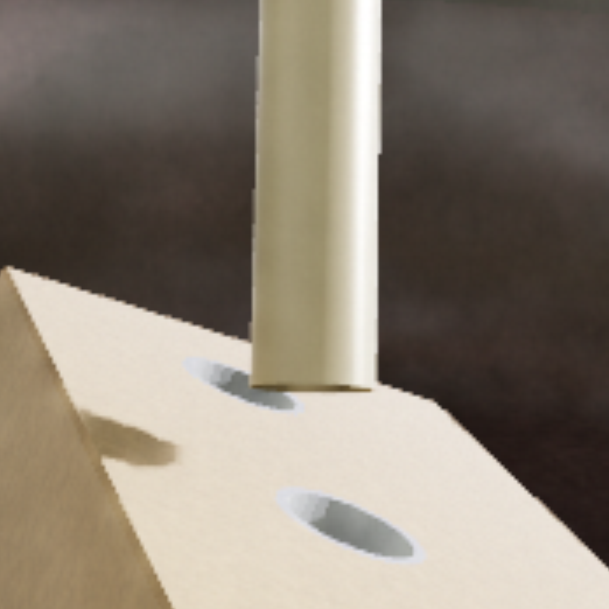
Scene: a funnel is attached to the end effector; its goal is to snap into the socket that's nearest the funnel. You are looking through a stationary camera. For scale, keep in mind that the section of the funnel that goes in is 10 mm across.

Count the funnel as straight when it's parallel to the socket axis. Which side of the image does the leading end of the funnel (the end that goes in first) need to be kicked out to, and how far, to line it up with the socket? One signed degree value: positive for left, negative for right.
22°
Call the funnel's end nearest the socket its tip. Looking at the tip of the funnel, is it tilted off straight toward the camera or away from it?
Toward
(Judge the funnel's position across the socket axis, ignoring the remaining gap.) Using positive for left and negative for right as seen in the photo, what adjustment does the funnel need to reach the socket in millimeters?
-7 mm
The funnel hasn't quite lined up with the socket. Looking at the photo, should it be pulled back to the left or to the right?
It should be pulled back to the right.
